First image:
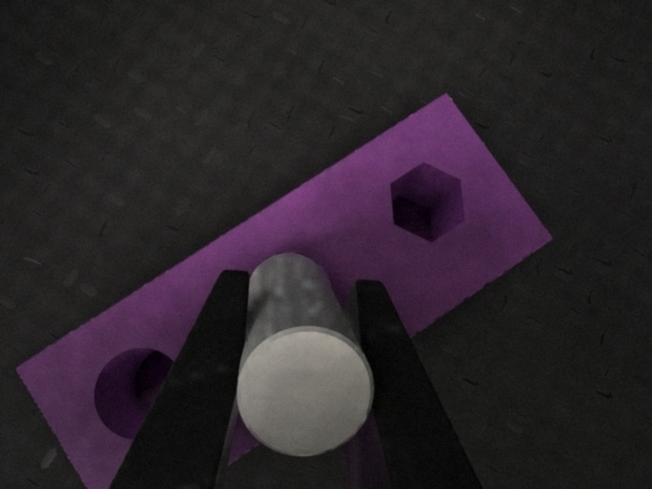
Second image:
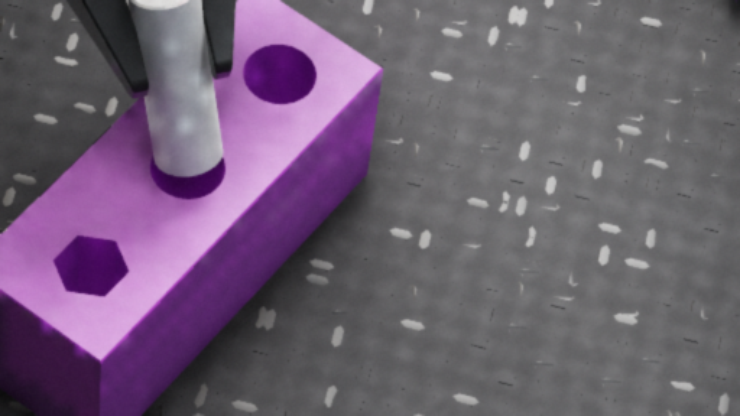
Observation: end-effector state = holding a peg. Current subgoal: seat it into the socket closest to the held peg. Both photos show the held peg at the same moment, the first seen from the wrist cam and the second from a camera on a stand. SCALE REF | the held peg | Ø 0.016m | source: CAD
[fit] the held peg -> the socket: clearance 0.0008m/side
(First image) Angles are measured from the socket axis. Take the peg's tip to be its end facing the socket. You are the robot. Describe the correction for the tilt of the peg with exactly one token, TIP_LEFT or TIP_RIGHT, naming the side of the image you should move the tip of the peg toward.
TIP_RIGHT
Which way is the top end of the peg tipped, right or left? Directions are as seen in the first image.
It's tipped right.
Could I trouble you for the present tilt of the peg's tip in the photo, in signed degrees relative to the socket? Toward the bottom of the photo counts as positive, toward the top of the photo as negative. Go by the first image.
-18°
